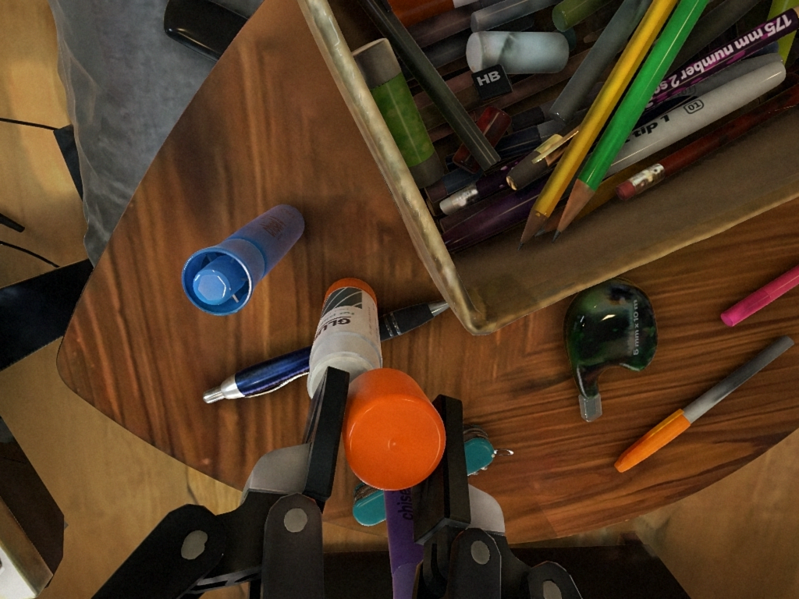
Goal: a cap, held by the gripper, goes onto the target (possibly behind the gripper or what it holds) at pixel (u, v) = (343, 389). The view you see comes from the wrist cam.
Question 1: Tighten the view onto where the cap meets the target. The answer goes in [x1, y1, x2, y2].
[270, 310, 490, 530]
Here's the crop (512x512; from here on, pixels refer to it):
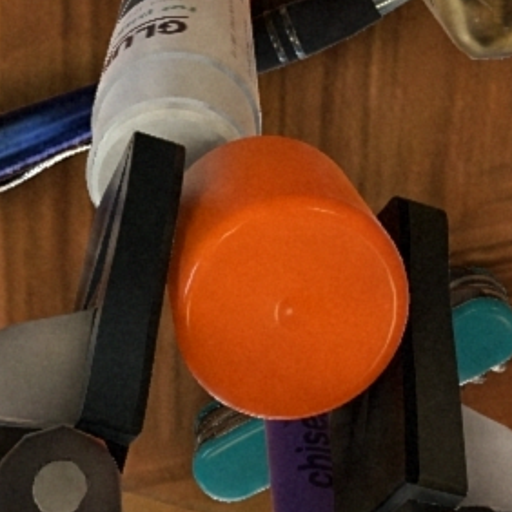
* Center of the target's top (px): [171, 185]
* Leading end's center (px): [262, 232]
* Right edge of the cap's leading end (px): [360, 222]
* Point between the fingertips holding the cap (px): [270, 206]
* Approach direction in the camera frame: [-0.09, -0.30, 0.95]
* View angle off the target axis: 28°
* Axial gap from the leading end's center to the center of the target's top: 8 mm
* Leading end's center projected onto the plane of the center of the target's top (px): [258, 201]

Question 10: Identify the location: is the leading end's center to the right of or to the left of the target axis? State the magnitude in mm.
Right, 12 mm

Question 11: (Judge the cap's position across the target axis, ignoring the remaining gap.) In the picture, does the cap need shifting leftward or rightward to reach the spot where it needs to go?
It needs shifting leftward.

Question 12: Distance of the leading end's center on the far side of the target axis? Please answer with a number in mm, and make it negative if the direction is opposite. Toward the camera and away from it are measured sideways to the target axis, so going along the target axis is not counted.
3

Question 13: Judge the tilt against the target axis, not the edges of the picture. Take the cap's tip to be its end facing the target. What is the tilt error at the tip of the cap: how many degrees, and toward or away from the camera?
9° away from the camera

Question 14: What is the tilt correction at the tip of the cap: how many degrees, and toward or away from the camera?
9° toward the camera

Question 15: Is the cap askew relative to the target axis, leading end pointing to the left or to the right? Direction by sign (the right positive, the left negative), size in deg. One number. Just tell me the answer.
-7
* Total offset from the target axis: 13 mm
